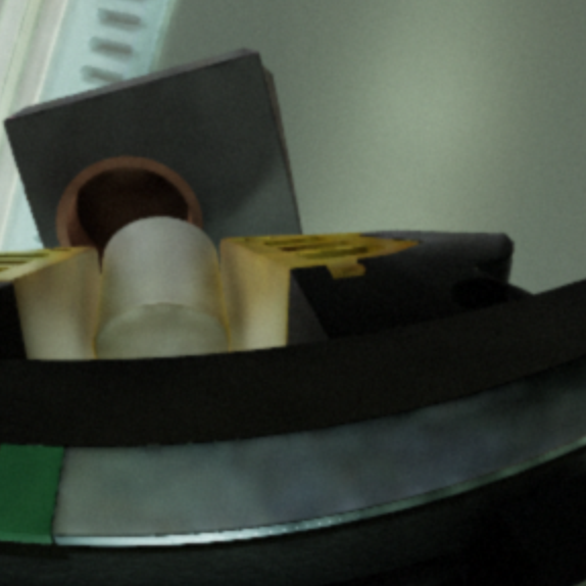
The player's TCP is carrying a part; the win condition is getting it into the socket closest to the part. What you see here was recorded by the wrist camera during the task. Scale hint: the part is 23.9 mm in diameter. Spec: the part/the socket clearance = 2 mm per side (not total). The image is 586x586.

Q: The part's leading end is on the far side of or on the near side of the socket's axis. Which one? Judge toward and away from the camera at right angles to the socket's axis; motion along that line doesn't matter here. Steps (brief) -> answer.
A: Leading end at [160, 264], socket at [129, 227]
Gap along the axis ≈ 8.6 mm
Pushed straight in, it lands at [160, 249]
Its miss has a component of 19.1 px to the far side
Scale that way ≈ 4.14 px/mm
Offset = 19.1 / 4.14 = 4.6 mm
Answer: far side
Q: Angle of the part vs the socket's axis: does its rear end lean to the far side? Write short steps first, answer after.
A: If it were straight, the part would be seen about 24° from end-on
It's seen about 37° from end-on
Its rear end leans 37 - 24 = 13° to the far side, so its leading end points to the near side
Answer: yes
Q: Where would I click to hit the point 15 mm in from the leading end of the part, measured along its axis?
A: [161, 311]
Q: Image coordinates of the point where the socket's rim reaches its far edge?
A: [125, 283]
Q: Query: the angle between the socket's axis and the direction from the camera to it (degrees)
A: 20
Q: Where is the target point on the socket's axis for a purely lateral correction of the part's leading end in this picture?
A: [126, 241]
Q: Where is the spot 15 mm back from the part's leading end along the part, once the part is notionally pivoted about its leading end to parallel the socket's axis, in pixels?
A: [160, 296]
